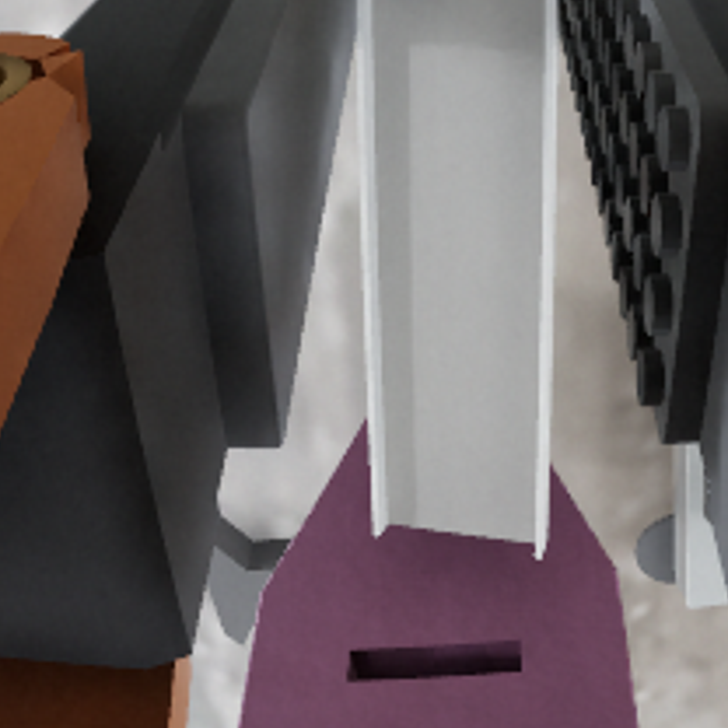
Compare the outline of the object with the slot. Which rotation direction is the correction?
Counterclockwise
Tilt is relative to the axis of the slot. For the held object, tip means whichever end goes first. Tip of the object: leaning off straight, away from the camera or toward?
Toward
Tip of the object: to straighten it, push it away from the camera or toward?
Away
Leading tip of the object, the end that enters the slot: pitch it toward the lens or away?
Away
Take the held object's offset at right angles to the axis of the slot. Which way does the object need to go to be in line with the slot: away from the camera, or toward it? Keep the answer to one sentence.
It needs to go toward the camera.
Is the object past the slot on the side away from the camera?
Yes
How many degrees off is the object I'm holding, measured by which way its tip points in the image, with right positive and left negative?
-7.1°
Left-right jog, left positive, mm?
5.5 mm
